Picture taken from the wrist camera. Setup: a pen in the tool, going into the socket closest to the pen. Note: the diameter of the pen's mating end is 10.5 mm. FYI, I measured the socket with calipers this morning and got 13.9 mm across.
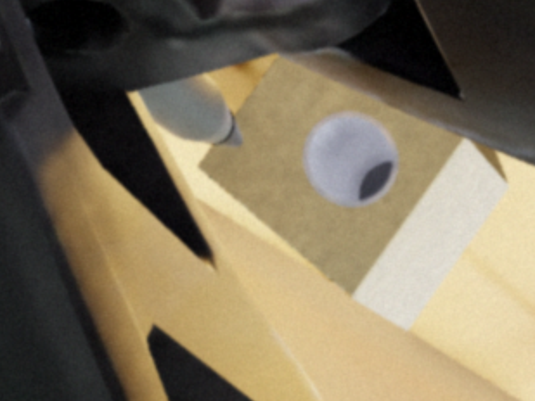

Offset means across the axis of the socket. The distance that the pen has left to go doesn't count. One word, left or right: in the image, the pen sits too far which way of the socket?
left
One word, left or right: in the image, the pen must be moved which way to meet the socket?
right
